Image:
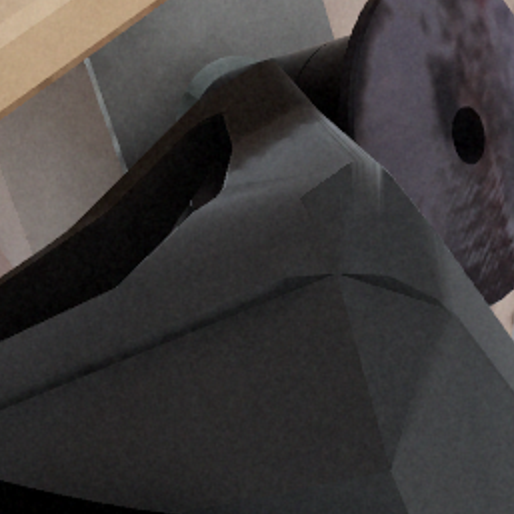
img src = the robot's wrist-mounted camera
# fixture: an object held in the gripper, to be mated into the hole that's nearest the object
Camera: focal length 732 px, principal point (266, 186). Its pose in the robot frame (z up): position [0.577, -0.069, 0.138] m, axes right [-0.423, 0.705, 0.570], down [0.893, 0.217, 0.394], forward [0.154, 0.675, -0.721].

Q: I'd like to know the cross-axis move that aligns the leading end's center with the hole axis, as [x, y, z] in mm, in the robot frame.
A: [-3.7, 4.3, -2.2]
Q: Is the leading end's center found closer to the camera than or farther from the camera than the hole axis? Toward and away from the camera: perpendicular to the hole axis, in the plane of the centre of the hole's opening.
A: closer
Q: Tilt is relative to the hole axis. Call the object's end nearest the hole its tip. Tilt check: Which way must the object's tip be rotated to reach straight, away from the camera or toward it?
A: The tip must be rotated 3.8° toward the camera.
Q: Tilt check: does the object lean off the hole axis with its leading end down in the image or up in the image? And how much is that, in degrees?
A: up, 1.6°
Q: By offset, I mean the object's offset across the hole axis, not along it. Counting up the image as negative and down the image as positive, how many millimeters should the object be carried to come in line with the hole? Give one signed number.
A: -2 mm
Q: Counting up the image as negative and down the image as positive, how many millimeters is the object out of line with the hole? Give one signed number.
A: +2 mm
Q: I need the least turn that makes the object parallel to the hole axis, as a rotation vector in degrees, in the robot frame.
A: [-2, -3, -1]
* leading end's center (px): (259, 164)
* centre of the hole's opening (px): (252, 152)
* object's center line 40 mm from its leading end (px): (446, 138)
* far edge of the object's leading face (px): (324, 151)
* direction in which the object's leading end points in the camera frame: [-0.66, 0.07, 0.74]
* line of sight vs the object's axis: 41.5°
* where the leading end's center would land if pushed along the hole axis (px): (234, 169)
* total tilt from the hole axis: 4.1°
